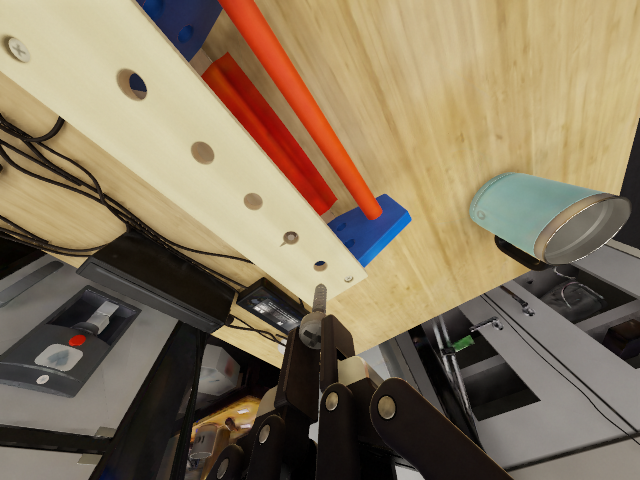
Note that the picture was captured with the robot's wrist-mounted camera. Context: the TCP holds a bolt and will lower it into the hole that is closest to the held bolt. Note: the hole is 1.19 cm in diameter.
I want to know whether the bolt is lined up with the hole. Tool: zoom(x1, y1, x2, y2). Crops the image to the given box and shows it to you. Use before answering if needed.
zoom(250, 220, 360, 330)
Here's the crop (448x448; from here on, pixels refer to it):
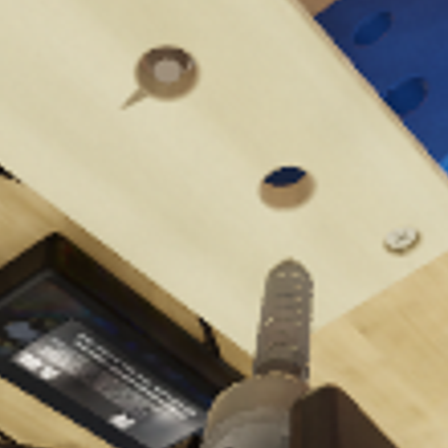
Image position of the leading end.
(290, 270)
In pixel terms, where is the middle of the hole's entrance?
(287, 189)
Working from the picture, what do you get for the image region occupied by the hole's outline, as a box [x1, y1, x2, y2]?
[260, 167, 313, 210]
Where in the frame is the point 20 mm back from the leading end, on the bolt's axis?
(284, 335)
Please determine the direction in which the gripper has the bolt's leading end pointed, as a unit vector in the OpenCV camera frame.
[0.06, -0.32, 0.95]
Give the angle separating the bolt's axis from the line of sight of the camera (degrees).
32
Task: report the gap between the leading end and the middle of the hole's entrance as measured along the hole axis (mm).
27.9
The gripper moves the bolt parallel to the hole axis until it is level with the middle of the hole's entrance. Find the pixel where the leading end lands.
(273, 178)
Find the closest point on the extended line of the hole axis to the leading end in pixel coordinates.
(305, 281)
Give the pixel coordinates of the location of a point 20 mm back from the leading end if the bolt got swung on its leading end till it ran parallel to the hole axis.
(305, 356)
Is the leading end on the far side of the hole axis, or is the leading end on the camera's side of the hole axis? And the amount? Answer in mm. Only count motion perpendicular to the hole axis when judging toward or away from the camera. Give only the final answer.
3.7 mm to the camera's side
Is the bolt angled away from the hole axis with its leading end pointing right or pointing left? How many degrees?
8 degrees right
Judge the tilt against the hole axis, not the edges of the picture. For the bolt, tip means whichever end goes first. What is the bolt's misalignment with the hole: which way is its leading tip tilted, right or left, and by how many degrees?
Right, 8 degrees
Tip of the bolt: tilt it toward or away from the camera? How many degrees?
Toward, 15°
